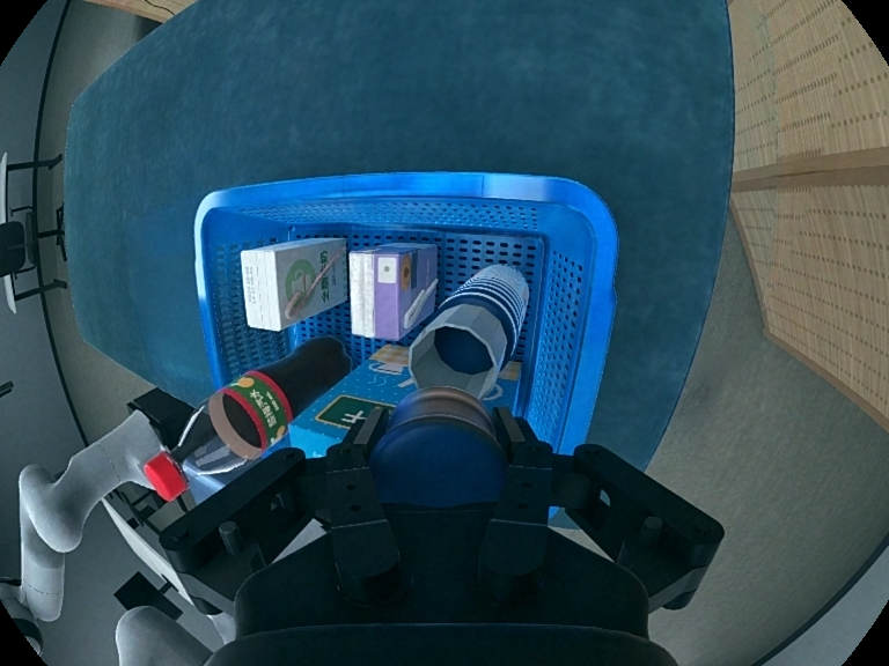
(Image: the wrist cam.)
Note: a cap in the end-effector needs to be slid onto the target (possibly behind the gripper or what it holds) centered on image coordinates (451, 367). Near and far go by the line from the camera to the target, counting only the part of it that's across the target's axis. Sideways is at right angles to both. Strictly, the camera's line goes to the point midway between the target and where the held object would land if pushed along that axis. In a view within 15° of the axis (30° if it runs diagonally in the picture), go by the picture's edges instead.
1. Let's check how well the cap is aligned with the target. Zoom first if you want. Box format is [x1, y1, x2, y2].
[280, 290, 580, 590]
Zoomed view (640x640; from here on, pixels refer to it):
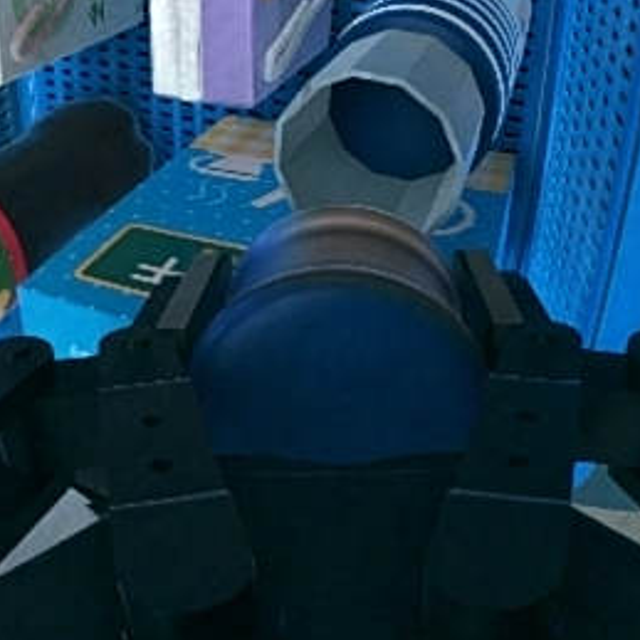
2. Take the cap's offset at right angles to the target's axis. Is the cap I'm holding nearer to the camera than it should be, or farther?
It's farther than it should be.
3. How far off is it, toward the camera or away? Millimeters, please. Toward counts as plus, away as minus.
-24 mm
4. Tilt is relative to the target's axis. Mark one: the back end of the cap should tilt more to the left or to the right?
left
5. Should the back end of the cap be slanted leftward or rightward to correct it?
It should be slanted leftward.
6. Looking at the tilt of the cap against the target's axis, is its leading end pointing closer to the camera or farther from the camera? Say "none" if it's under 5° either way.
farther
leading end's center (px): (343, 313)
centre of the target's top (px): (365, 165)
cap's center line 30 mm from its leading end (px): (338, 393)
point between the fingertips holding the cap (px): (342, 303)
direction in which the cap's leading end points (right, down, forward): [0.02, -0.18, 0.98]
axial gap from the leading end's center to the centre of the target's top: 15 mm
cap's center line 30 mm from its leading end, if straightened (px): (293, 407)
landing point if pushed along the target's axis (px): (362, 276)
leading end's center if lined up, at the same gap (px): (345, 195)
